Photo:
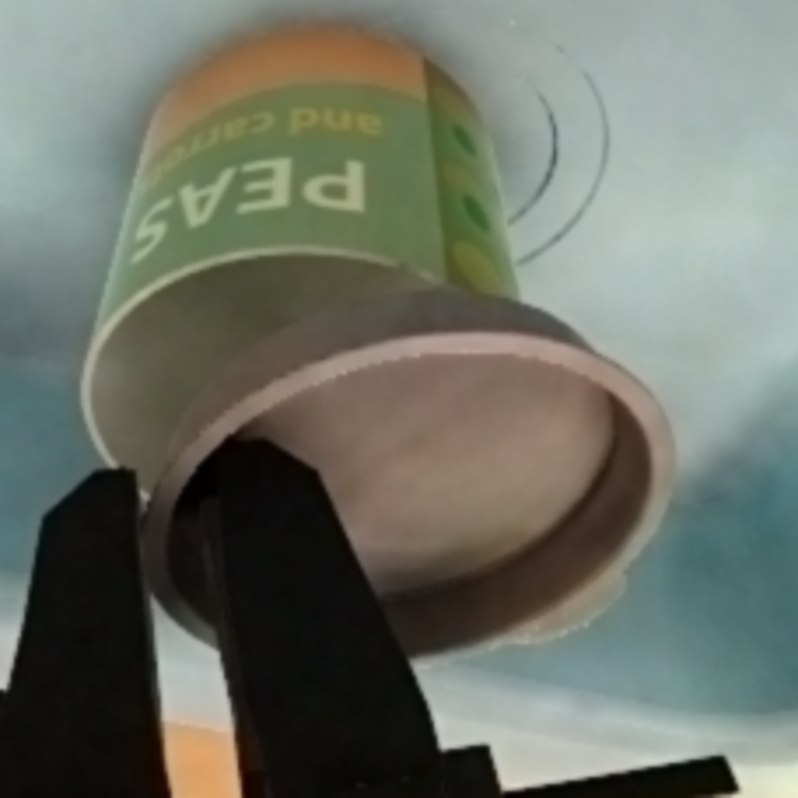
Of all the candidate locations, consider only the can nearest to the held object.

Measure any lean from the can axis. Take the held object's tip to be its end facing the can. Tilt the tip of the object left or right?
Right
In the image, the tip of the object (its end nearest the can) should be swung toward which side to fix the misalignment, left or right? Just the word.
right
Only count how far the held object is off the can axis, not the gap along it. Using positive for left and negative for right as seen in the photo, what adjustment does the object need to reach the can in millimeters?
+11.4 mm
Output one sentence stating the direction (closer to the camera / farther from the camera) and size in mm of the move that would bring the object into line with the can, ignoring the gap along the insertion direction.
Move it 1.4 mm farther from the camera.
